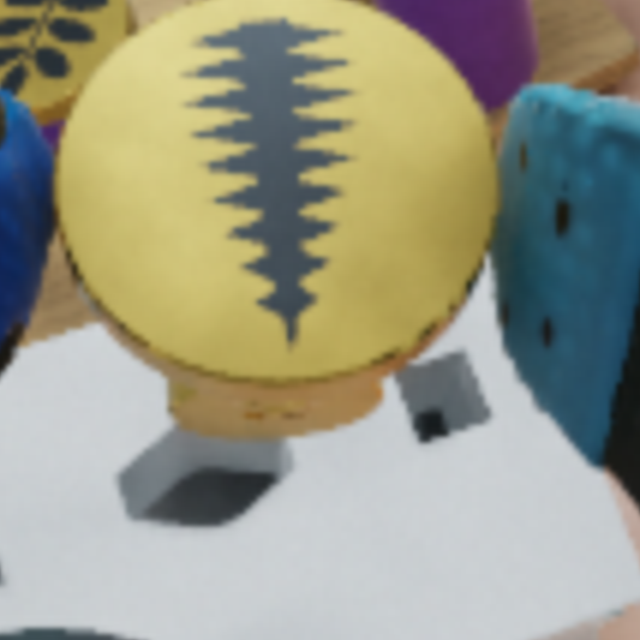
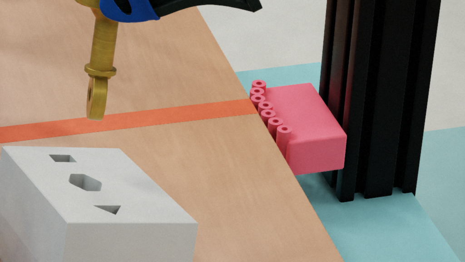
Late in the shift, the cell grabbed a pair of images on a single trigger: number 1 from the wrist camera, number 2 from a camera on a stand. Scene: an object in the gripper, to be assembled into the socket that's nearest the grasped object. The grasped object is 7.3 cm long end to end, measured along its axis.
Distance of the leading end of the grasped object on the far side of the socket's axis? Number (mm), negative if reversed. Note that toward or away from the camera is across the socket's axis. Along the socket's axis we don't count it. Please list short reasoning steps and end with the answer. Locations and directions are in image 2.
Image 2: leading end at (93, 119), socket at (85, 182)
Image 1: leading end at (274, 413), socket at (205, 471)
Let g be the gap along the axis, d the offset away from image 2's camera, and s the offset to the right in image 2
s ≈ -0.1 mm
In image 2 it looks 35.8 mm out along the axis: 0.95 g + 0.31 d = 35.8
In image 1 it looks 10.5 mm across the axis (right is positive): 0.98 d - 0.18 s = 10.5
Solving: g = 34.2 mm, d = 10.7 mm
Final answer: 10.7
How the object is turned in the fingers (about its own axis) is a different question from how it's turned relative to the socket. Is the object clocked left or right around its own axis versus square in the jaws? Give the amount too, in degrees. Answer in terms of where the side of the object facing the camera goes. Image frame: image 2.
right, 5°
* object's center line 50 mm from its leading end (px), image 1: (275, 271)
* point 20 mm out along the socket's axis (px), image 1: (201, 438)
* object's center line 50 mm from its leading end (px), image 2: (105, 33)
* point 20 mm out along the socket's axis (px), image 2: (89, 148)
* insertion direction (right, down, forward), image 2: [-0.15, 0.95, 0.27]
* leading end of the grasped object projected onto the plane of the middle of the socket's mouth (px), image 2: (86, 176)
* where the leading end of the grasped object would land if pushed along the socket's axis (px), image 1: (270, 474)
